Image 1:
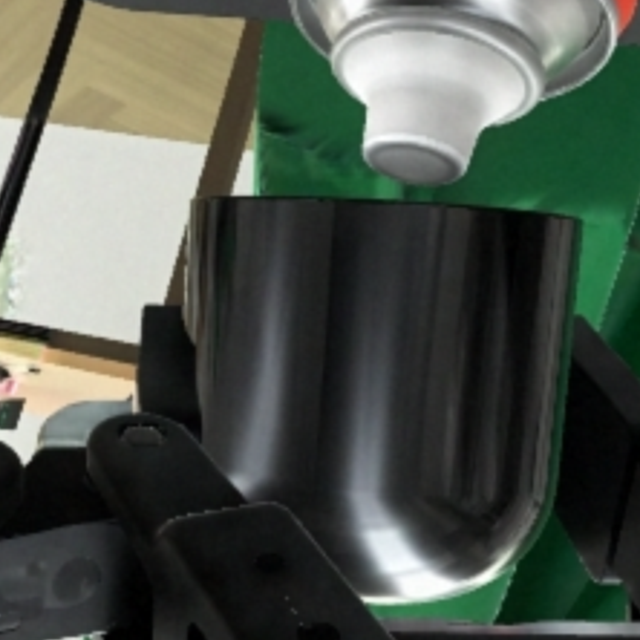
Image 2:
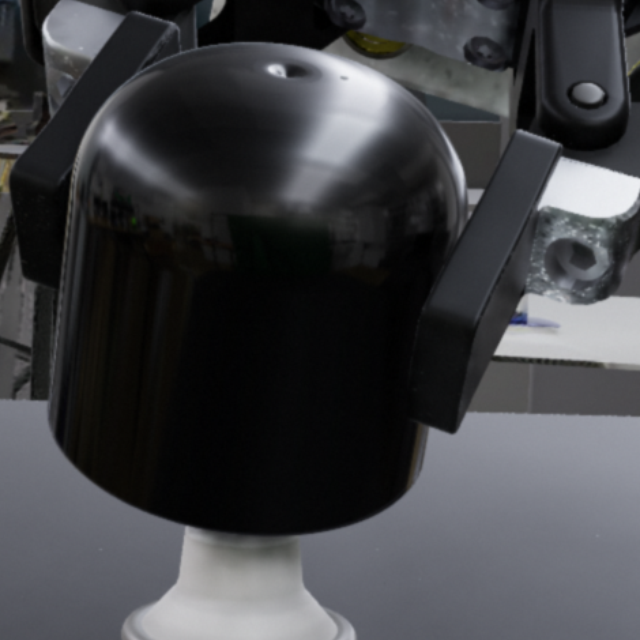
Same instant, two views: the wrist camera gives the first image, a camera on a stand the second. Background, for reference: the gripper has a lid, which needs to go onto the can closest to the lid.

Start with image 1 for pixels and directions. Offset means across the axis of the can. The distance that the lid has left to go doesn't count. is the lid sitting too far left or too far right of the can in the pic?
too far left
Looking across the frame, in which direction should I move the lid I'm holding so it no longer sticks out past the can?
To the right.
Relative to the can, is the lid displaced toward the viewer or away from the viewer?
Toward the viewer
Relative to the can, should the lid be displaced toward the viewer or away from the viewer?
Away from the viewer
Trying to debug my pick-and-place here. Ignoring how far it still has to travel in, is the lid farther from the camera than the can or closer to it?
Closer
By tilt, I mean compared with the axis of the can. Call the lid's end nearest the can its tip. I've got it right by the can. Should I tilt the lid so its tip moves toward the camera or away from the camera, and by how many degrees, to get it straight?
Tip away from the camera, 19°
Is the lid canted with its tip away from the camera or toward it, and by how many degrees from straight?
Tip toward the camera, 19°
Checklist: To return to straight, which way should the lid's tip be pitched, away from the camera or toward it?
The tip should be pitched 19° away from the camera.
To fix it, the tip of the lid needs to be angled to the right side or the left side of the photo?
It needs to be angled to the right side.
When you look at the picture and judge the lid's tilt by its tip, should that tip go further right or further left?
The tip should go further right.
